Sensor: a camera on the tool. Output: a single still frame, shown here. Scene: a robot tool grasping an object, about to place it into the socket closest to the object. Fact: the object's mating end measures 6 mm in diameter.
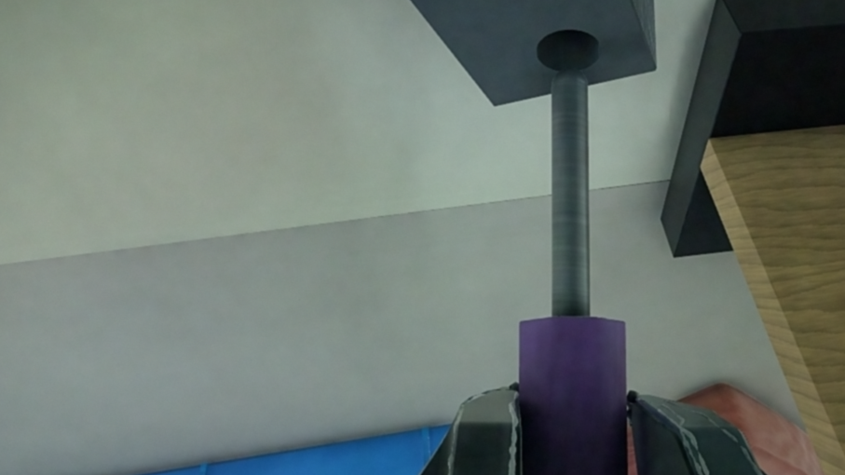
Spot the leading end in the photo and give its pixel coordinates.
(569, 69)
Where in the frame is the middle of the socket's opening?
(568, 51)
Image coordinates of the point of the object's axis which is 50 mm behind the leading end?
(571, 375)
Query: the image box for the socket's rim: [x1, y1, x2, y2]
[536, 29, 601, 71]
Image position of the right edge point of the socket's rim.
(601, 50)
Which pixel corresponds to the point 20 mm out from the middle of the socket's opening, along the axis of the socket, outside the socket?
(568, 160)
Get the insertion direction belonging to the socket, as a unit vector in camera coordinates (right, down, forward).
[0.02, -0.96, 0.27]
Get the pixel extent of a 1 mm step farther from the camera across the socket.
3.9
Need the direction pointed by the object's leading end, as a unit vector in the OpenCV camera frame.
[0.00, -0.99, 0.14]
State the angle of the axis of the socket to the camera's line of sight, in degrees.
53 degrees
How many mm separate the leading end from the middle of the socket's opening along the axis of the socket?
3 mm
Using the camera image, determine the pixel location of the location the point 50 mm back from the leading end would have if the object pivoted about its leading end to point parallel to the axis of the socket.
(569, 369)
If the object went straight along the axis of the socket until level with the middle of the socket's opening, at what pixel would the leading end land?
(569, 52)
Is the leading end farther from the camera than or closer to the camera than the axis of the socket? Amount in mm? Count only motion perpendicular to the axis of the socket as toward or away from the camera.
0 mm
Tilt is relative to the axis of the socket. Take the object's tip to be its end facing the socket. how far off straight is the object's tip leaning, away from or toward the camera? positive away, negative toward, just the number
-8°
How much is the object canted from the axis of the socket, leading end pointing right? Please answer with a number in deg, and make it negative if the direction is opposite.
0
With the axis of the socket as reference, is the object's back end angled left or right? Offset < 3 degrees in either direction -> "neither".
neither
